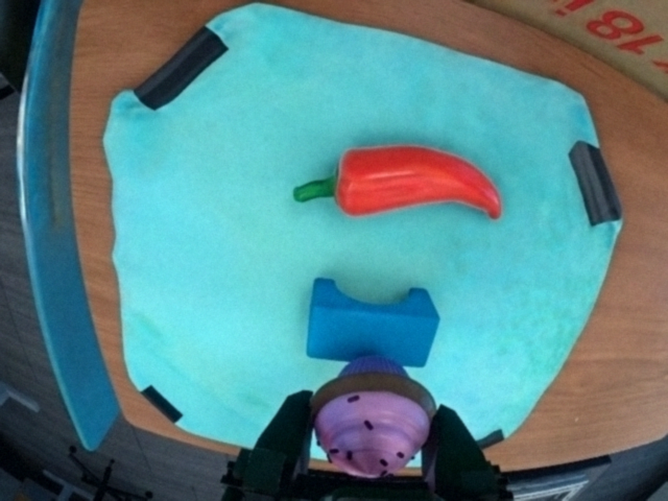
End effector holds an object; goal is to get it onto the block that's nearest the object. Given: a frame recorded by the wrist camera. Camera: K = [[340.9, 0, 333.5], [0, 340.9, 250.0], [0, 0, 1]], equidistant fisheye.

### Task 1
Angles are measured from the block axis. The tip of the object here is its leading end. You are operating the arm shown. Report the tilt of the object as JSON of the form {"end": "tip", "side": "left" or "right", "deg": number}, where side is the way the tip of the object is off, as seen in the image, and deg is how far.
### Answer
{"end": "tip", "side": "right", "deg": 4}
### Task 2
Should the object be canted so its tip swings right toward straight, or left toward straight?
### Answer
Left
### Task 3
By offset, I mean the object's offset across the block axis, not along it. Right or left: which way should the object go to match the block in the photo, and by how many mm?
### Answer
Right, 1.5 mm
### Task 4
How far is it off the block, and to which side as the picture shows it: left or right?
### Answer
1.5 mm to the left
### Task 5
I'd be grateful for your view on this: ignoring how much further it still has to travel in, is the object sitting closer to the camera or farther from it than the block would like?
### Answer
farther
